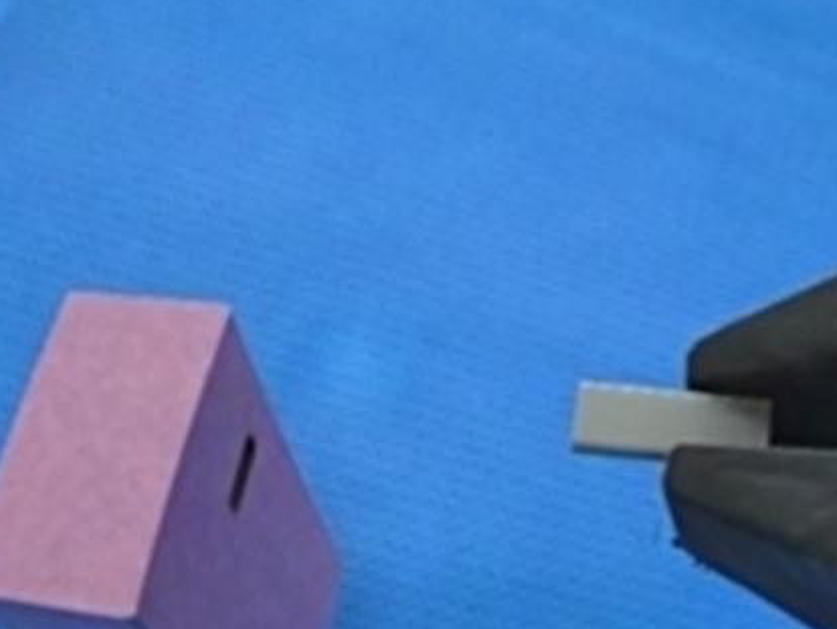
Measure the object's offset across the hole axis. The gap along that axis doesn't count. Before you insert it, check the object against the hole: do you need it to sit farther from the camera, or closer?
Farther
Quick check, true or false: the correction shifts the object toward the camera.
False
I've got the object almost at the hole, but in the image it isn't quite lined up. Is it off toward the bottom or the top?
top
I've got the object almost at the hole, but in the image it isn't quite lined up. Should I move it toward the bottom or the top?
bottom
